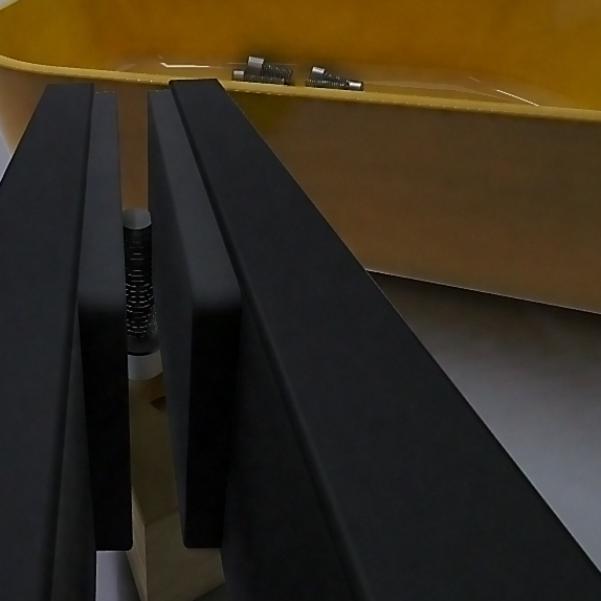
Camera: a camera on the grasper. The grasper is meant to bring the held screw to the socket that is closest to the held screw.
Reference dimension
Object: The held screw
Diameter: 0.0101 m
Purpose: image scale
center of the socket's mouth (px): (172,376)
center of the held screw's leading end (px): (137,352)
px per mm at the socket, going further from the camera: 5.9
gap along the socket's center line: 9.4 mm
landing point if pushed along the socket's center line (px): (139,389)
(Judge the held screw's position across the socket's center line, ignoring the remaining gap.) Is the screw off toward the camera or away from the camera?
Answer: toward the camera
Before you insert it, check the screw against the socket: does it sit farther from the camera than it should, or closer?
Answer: Closer
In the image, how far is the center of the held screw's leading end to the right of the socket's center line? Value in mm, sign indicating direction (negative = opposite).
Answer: -5.6
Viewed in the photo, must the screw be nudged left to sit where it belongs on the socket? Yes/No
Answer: No
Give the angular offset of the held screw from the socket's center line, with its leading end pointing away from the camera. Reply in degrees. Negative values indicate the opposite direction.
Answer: -4
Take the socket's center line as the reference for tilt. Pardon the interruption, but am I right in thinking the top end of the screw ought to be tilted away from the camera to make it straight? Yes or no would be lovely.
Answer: No
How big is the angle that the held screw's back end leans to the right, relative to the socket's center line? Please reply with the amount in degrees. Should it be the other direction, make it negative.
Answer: +1
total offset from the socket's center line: 6.1 mm
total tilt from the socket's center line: 4°
